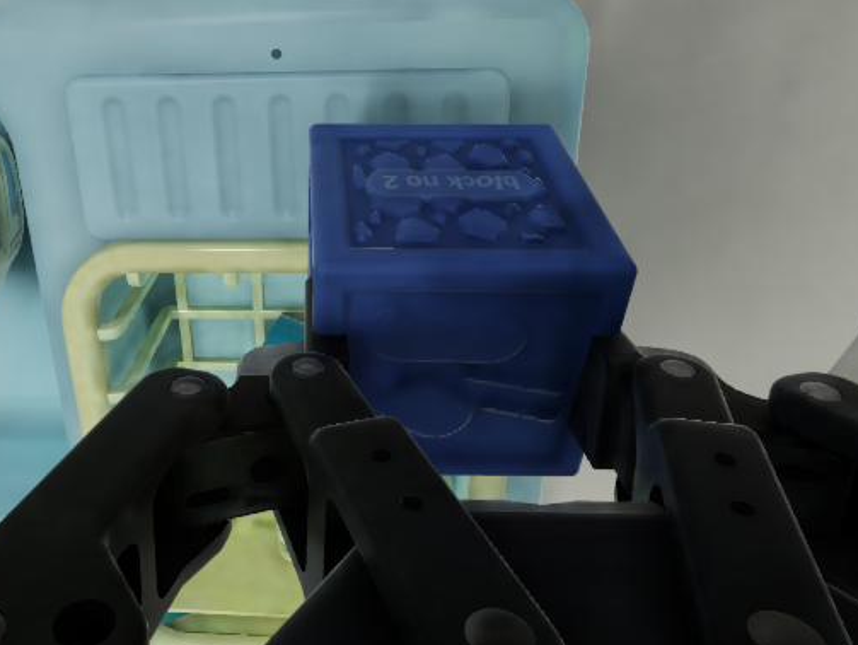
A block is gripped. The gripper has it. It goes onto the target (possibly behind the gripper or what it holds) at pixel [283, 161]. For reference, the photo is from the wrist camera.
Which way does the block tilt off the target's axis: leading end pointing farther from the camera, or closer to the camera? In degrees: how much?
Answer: 11 degrees closer
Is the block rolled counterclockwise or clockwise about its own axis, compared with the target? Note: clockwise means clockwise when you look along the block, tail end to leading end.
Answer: clockwise
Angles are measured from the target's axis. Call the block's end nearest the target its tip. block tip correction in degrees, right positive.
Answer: 4
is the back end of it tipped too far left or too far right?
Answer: right
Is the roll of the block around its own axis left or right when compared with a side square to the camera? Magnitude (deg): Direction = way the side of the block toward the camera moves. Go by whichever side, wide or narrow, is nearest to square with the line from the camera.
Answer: 16 degrees right
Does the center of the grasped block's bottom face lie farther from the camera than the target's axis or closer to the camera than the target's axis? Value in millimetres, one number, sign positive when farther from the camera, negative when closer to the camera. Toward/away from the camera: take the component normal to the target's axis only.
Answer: 0.6
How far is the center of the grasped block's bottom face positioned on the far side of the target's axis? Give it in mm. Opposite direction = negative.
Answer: 0.6
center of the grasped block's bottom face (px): (420, 221)
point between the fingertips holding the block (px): (435, 313)
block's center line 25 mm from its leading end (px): (435, 286)
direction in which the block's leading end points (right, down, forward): [0.02, -0.55, 0.83]
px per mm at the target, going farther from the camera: 3.3
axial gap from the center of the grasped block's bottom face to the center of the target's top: 38.8 mm
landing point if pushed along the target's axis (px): (410, 167)
